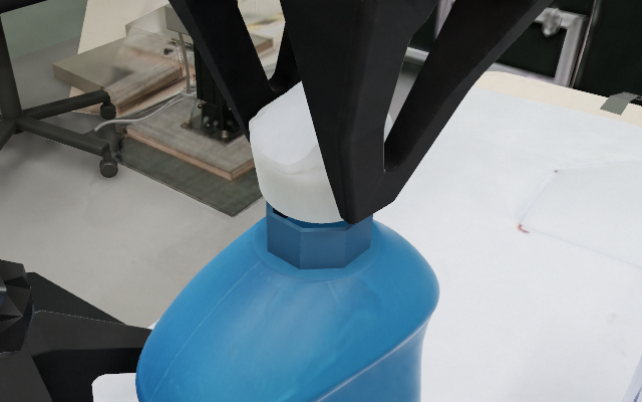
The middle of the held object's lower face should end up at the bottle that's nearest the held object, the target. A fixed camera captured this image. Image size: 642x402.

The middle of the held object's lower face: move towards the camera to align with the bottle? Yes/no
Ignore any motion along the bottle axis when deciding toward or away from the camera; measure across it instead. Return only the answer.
Yes

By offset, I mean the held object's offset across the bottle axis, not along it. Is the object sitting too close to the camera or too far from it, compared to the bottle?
Too far

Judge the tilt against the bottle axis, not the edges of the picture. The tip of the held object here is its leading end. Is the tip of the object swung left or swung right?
It's swung right.

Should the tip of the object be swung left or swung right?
It should be swung left.

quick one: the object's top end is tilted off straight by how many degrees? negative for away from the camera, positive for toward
+15.2°

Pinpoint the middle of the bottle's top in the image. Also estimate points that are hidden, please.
(318, 200)

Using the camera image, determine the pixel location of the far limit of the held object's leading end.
(324, 127)

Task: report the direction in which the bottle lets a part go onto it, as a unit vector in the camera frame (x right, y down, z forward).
[-0.04, 0.83, 0.55]

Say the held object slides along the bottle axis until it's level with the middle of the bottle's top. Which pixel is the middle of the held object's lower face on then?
(323, 190)

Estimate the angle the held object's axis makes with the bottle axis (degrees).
16.0
